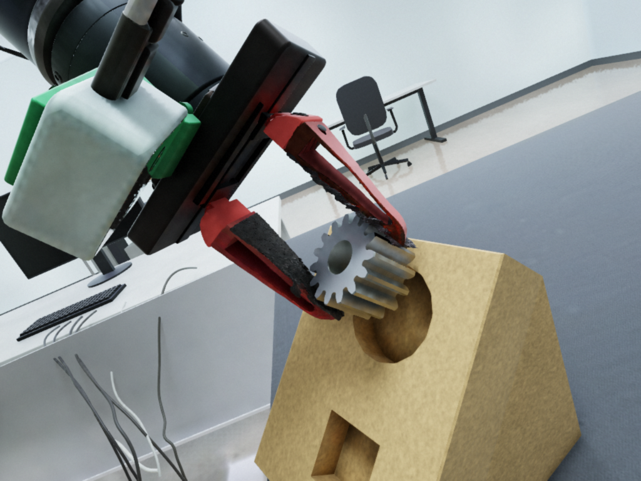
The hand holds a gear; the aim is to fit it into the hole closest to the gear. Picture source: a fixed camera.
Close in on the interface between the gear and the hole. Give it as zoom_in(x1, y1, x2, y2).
zoom_in(310, 160, 550, 400)
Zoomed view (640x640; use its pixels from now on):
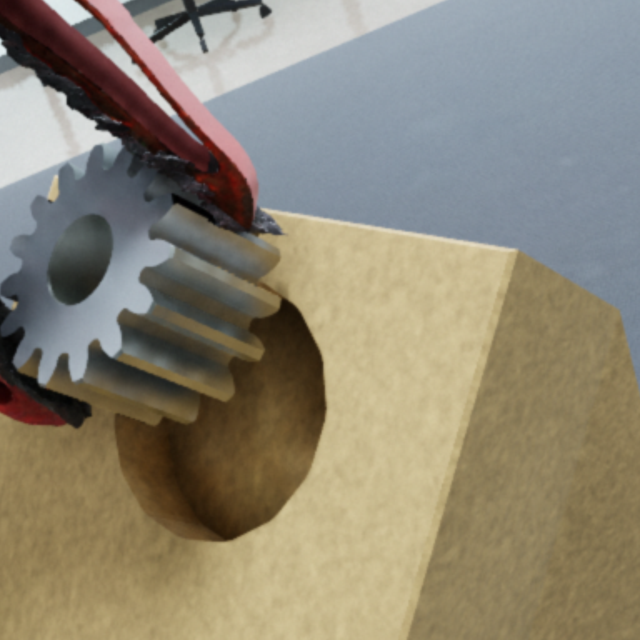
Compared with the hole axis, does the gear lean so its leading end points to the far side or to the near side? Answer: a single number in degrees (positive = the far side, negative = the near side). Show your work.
If it were straight, the gear would be seen about 43° from end-on
It's seen about 48° from end-on
Its back end leans 48 - 43 = 5° to the far side, so its leading end points to the near side
=> -5
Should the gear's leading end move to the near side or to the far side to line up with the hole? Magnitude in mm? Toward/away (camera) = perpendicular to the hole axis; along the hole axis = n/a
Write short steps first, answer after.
Leading end at [185, 307], hole at [211, 404]
Gap along the axis ≈ 3.7 mm
Pushed straight in, it lands at [199, 312]
Its miss has a component of 38.8 px to the far side
Scale that way ≈ 4.44 px/mm
Offset = 38.8 / 4.44 = 8.7 mm
=> Near side, 8.7 mm
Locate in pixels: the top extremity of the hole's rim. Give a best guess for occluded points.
[250, 278]
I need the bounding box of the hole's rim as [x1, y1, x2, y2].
[114, 277, 325, 542]
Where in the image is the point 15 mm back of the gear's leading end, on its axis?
[124, 279]
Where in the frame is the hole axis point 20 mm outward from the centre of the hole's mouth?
[131, 381]
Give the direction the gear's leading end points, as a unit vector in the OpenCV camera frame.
[0.77, 0.35, 0.54]
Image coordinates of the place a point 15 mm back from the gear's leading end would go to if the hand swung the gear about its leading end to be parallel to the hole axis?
[127, 285]
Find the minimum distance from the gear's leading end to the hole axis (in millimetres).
17.0 mm
